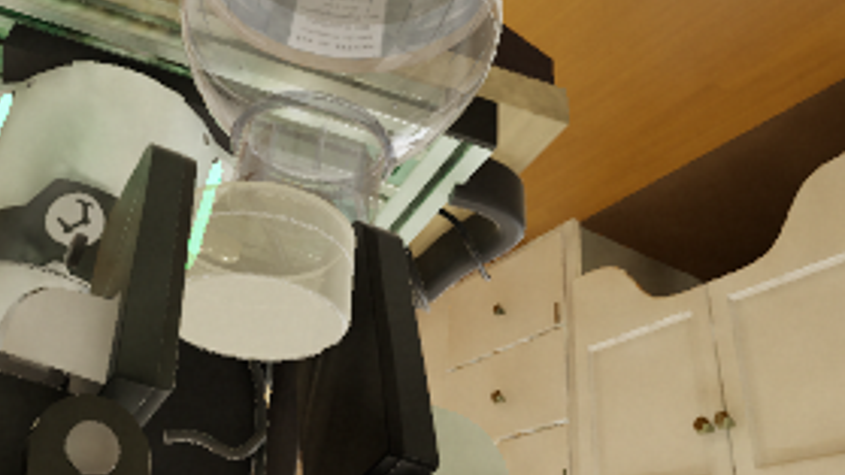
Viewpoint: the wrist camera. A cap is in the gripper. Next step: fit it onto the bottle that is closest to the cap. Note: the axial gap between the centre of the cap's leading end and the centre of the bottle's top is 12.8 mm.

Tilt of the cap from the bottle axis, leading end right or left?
left

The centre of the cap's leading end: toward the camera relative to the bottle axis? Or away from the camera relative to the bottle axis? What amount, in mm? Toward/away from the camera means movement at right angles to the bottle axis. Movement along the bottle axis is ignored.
10.7 mm toward

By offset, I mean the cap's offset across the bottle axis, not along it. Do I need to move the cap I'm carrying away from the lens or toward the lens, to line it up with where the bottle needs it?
I need to move it away from the lens.

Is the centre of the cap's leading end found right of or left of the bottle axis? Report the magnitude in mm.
5.7 mm left

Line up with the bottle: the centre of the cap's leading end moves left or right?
right

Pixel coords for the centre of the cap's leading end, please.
x=258, y=234

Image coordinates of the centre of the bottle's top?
x=301, y=206

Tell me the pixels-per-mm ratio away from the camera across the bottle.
3.2

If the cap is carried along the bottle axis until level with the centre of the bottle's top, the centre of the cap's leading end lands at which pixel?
x=273, y=162

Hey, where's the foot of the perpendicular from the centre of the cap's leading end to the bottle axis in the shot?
x=289, y=276

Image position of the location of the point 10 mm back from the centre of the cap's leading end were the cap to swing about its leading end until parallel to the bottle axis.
x=245, y=298
